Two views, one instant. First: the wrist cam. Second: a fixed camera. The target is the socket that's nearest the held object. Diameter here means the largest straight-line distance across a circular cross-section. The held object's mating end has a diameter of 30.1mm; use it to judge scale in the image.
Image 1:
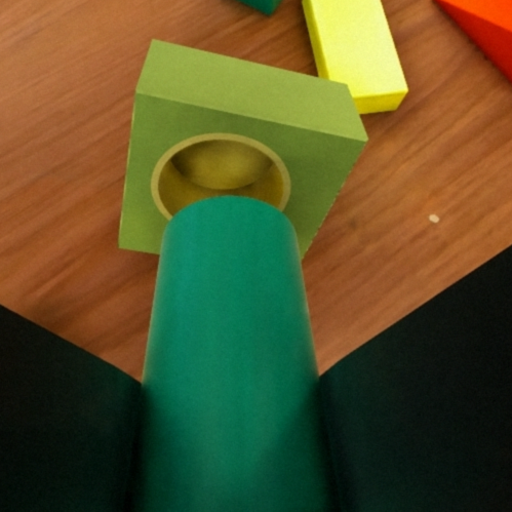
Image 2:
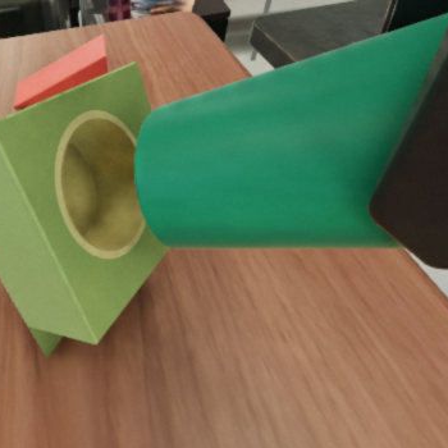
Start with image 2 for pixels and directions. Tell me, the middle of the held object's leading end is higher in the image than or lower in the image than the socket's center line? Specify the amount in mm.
0.5 mm lower

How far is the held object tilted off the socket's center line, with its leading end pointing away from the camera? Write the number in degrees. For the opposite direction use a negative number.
-1

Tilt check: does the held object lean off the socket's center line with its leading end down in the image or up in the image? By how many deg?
0°

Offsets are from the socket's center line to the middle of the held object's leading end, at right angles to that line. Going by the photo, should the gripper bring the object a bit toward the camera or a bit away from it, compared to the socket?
A bit toward the camera, 3.1 mm.

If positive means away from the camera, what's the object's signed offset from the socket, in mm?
+3.1 mm

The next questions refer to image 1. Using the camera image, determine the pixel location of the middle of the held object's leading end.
[229, 242]

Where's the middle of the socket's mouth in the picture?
[220, 191]

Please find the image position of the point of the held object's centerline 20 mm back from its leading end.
[229, 322]

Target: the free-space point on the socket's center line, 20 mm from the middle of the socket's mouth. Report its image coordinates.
[218, 254]

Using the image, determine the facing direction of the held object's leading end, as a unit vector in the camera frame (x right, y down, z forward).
[0.00, -0.67, 0.74]

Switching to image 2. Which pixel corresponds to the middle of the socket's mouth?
[109, 185]

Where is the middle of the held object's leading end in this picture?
[172, 178]

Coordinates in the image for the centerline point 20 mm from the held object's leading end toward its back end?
[276, 164]

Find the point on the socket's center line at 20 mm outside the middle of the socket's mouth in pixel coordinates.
[189, 173]

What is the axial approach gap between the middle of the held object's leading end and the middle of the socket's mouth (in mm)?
14.6

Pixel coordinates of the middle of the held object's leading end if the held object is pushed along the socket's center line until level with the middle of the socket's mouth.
[118, 186]

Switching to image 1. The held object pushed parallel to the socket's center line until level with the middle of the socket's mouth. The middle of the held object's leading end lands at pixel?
[230, 197]
